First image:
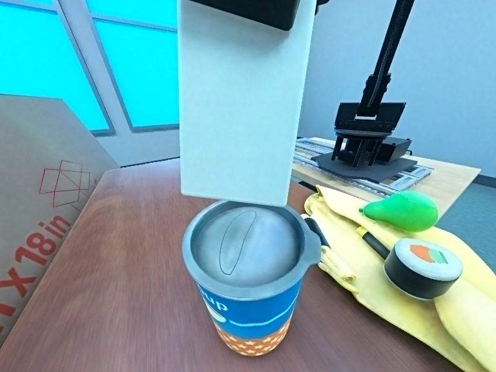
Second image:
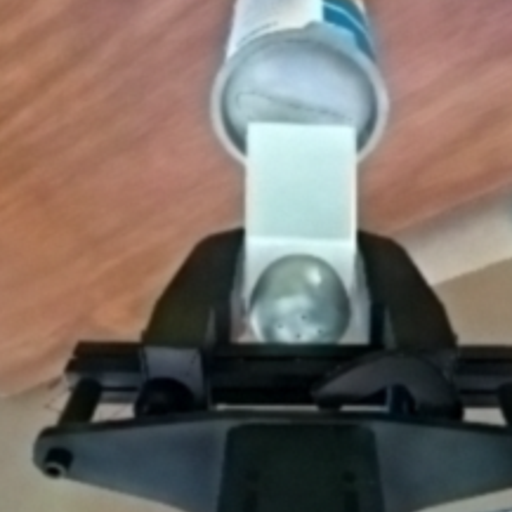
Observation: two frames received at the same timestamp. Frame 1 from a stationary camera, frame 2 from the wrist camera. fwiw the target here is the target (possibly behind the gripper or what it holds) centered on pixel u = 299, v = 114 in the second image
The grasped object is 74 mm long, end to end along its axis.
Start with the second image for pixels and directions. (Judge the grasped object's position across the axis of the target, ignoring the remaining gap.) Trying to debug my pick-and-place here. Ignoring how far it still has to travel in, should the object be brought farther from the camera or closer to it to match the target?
Closer
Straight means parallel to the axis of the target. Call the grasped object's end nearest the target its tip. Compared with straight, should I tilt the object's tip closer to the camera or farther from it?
Closer to the camera.
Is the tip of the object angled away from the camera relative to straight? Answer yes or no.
yes
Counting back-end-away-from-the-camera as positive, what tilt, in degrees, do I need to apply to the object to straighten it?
7 degrees
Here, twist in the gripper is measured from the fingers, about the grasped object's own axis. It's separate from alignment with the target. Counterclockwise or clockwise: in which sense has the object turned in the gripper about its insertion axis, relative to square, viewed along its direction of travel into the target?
Clockwise
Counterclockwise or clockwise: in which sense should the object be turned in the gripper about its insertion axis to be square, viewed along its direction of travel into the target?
Counterclockwise
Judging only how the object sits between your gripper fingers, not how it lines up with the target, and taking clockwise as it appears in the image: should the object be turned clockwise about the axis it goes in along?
No
